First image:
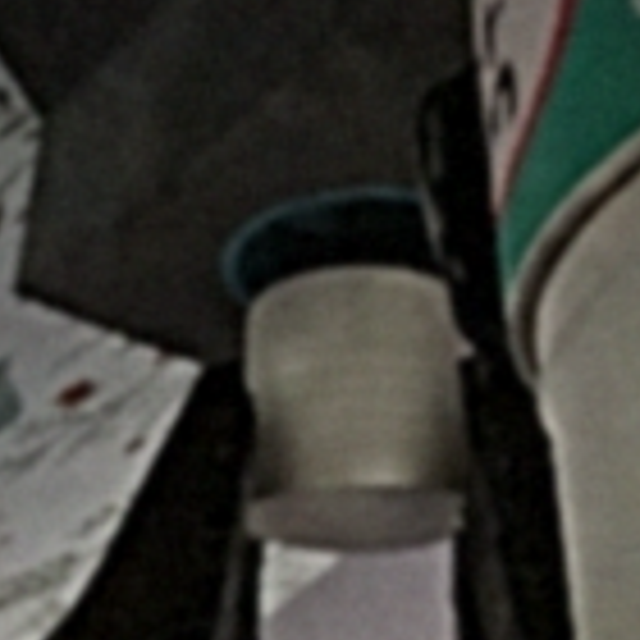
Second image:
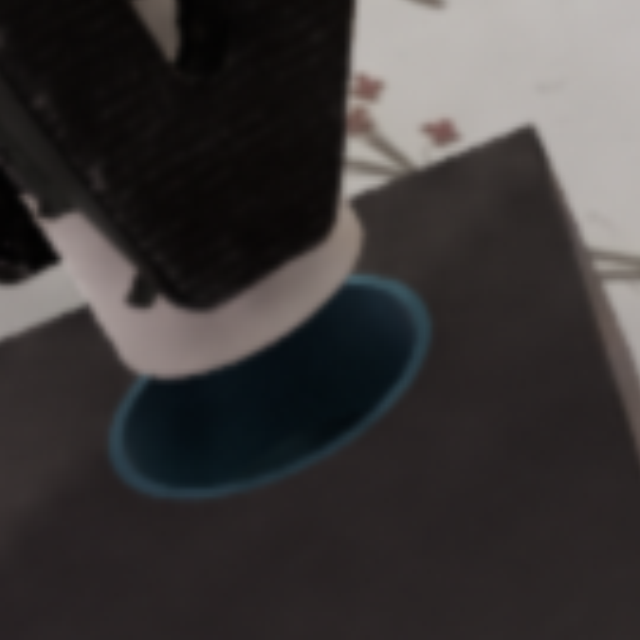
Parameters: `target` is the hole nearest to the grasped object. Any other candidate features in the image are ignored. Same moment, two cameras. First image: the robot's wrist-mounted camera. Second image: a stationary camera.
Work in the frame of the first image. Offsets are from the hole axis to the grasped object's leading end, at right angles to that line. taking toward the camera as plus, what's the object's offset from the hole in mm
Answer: +2 mm

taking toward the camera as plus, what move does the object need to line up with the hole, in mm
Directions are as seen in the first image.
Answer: -2 mm

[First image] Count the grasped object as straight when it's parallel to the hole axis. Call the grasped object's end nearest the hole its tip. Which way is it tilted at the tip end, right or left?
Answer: right

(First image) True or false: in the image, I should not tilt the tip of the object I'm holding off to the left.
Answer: False

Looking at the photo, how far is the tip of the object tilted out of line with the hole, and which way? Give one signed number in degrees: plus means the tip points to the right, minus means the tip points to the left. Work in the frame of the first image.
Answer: 4°
